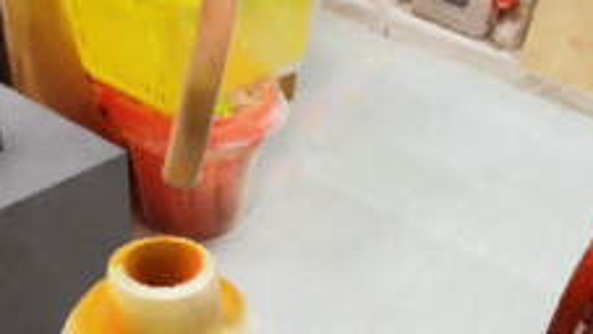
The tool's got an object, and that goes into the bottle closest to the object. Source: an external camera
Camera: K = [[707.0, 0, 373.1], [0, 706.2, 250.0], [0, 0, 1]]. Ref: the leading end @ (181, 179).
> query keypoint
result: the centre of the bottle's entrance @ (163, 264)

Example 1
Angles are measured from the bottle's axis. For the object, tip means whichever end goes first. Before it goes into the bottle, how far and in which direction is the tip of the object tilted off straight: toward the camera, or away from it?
10° away from the camera
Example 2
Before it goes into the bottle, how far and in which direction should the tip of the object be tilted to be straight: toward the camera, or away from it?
10° toward the camera
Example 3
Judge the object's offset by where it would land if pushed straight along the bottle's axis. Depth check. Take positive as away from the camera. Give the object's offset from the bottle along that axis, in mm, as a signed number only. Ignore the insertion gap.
+3.9
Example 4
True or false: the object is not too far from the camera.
False
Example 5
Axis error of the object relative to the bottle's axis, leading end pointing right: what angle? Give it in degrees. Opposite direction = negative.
-4
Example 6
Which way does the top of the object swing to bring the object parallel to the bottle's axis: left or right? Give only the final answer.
Left
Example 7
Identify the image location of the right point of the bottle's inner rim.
(201, 263)
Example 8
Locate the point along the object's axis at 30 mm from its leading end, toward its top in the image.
(195, 43)
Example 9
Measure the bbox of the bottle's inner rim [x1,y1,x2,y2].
[124, 241, 201, 287]
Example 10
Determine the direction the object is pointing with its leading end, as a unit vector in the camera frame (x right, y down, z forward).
[-0.27, 0.65, 0.71]
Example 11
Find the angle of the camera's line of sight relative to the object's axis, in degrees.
47°
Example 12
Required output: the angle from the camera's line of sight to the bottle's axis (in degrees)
50°
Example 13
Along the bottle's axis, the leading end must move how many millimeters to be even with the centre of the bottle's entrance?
17.5 mm
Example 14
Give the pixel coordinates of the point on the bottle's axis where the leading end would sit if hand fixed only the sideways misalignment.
(161, 191)
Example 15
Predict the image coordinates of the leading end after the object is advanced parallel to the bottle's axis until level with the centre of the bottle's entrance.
(181, 251)
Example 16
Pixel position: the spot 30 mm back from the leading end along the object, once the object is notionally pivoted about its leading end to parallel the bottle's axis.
(181, 26)
